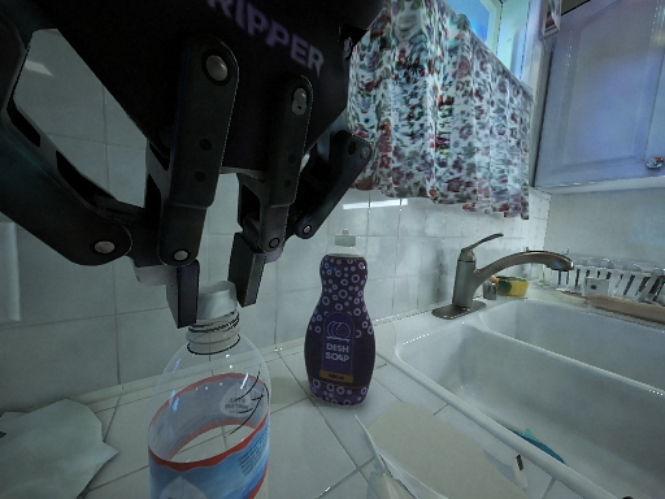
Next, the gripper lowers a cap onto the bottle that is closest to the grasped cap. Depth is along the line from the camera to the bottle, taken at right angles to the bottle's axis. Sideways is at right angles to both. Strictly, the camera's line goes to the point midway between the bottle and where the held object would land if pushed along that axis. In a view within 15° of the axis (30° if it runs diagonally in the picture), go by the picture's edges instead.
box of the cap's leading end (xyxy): [183, 300, 237, 320]
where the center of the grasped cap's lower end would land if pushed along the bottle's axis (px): (211, 315)
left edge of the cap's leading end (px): (183, 314)

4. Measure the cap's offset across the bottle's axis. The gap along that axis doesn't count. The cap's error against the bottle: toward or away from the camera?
Toward

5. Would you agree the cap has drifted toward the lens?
Yes

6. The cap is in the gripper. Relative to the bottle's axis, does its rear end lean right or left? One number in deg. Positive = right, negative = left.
-4
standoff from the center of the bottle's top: 3 mm
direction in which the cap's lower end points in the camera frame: [0.01, 0.99, 0.14]
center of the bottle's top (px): (214, 312)

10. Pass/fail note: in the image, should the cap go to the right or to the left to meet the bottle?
To the right

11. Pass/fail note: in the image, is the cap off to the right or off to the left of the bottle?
Off to the left
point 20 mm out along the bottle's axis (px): (214, 277)
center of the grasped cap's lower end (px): (211, 309)
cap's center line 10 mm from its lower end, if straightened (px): (211, 291)
